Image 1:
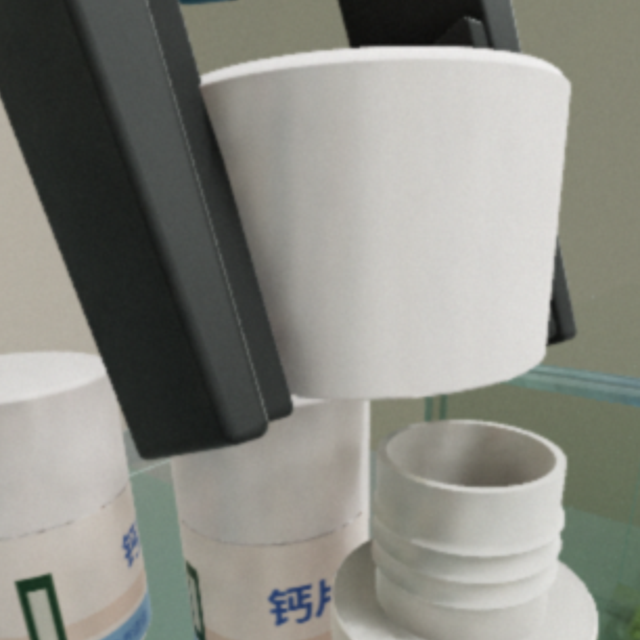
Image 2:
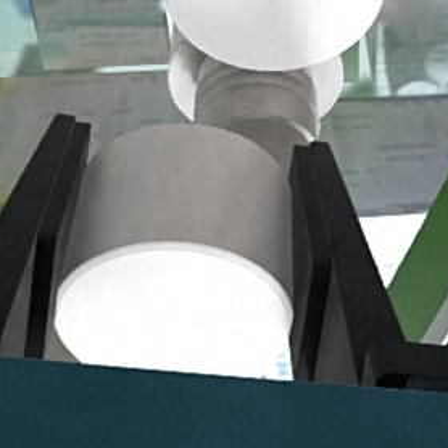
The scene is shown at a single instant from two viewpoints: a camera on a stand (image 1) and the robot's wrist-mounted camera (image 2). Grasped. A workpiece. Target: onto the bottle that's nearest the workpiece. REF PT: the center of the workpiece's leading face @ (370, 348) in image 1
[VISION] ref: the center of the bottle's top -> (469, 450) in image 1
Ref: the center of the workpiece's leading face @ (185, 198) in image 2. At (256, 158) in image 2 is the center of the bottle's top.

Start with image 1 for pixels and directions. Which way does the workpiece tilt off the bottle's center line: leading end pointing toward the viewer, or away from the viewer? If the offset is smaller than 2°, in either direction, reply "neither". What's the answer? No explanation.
neither
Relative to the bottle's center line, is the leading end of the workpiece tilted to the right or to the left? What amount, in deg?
right, 1.4°
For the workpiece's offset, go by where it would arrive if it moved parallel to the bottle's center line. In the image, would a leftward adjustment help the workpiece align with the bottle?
No
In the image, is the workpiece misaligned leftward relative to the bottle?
Yes
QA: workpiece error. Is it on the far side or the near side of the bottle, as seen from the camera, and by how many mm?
Near side, 7.6 mm
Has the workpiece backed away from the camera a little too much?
No
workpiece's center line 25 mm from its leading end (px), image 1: (364, 115)
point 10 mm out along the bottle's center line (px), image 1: (473, 382)
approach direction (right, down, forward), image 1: [0.01, 0.93, 0.36]
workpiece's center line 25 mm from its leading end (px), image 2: (174, 317)
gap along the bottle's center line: 16.0 mm
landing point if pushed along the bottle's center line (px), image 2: (190, 135)
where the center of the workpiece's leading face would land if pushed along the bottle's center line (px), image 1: (369, 468)
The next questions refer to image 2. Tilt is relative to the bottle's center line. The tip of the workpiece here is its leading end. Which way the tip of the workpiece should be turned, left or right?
It should be turned to the left.
